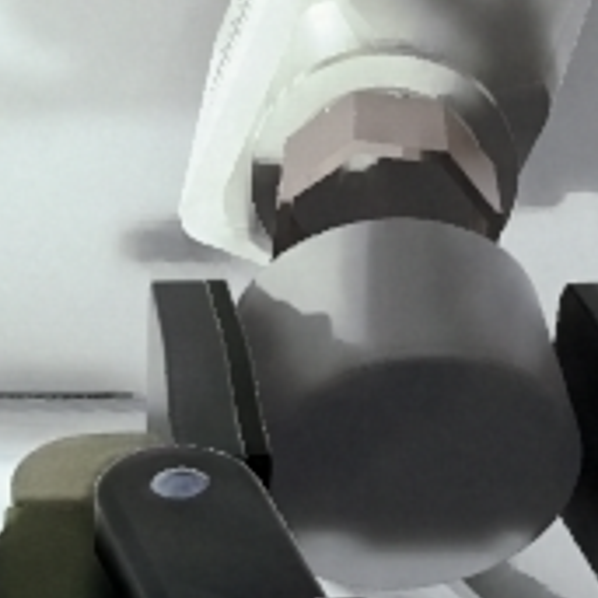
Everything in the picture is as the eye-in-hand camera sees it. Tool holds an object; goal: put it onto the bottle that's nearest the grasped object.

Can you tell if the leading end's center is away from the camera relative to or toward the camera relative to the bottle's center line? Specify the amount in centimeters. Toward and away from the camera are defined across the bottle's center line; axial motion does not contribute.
Toward, 0.03 cm
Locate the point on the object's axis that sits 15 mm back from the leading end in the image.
(407, 457)
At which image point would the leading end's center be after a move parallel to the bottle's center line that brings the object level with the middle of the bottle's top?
(380, 245)
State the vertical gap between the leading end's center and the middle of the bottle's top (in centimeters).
2.06 cm
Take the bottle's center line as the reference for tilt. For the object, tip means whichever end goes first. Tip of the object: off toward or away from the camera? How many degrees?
Toward, 13°
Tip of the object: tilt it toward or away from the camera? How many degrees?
Away, 13°
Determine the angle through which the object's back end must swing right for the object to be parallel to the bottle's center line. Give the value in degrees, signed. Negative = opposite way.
-8
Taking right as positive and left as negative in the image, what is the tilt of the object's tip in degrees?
-8°
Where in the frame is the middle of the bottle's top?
(384, 247)
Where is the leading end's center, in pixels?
(382, 343)
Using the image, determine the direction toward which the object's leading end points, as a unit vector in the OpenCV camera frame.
[-0.03, -0.61, 0.79]
